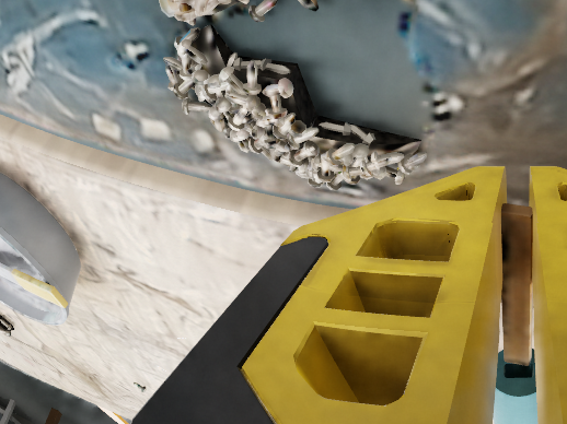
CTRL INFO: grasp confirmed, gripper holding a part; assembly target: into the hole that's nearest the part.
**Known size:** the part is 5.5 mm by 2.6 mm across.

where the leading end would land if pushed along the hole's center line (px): (517, 378)

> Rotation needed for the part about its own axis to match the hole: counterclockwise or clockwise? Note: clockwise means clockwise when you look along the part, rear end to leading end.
counterclockwise

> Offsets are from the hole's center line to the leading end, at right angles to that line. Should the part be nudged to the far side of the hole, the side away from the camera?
Yes

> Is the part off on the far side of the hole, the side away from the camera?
No
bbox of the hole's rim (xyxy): [503, 363, 534, 378]
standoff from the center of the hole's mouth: 9.6 mm
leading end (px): (517, 360)
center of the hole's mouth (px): (518, 370)

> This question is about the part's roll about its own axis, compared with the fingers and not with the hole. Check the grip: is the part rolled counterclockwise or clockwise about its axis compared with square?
clockwise

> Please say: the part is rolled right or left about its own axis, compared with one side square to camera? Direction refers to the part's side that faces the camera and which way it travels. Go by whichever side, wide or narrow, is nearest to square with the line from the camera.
left
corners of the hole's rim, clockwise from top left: (503, 363), (533, 363), (534, 377), (503, 378)

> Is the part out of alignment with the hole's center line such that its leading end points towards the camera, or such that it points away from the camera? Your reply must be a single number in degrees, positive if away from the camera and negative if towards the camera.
-5
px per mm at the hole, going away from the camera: 3.8
